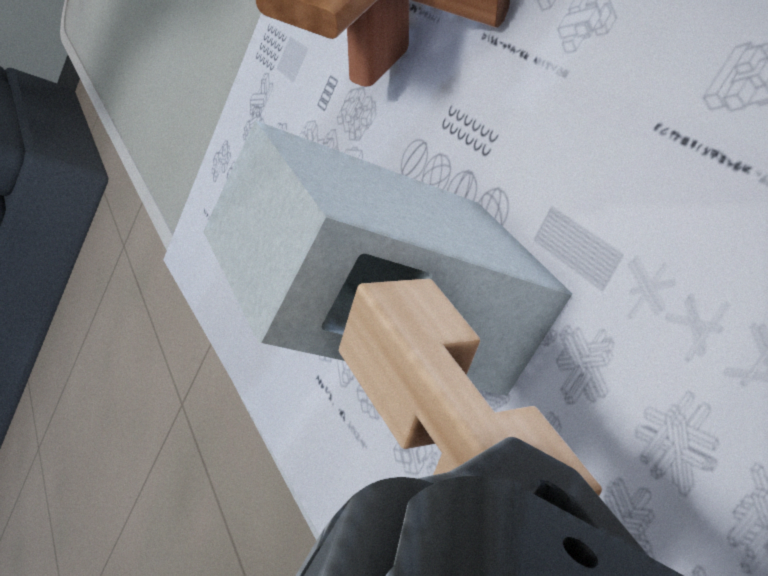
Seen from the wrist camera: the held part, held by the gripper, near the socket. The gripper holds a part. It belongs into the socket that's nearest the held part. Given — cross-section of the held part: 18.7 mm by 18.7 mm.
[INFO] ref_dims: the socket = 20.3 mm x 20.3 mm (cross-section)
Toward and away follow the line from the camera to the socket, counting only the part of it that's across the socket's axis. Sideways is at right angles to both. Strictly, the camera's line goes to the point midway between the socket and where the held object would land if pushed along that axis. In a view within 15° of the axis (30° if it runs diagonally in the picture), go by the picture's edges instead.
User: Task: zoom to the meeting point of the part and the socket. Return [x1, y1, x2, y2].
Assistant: [270, 160, 570, 460]
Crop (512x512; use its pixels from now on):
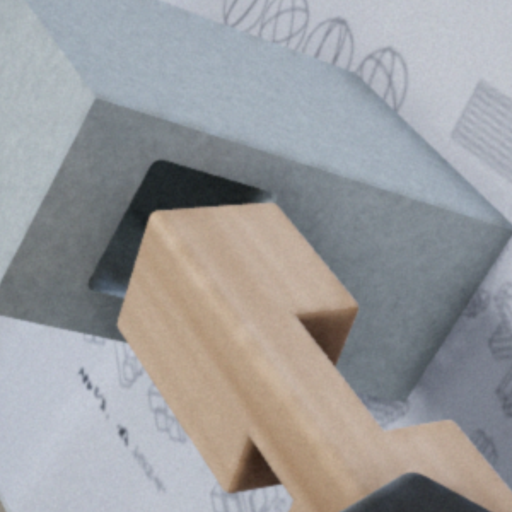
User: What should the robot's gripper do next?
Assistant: Swing the part's back end 7 degrees to the near side, pivoting on its leading end. Twist it 16 degrees clockwise, as seen from its back end. Move the part 0.0017 m to the far side. Then guide it straight in.
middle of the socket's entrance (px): (183, 241)
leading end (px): (194, 262)
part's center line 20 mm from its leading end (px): (269, 365)
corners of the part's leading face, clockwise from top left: (147, 207), (276, 198), (236, 311), (112, 326)
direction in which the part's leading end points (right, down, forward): [-0.45, -0.59, 0.67]
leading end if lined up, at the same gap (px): (202, 268)
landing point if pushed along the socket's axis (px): (175, 235)
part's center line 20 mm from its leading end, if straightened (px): (260, 354)
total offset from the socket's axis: 0.0017 m
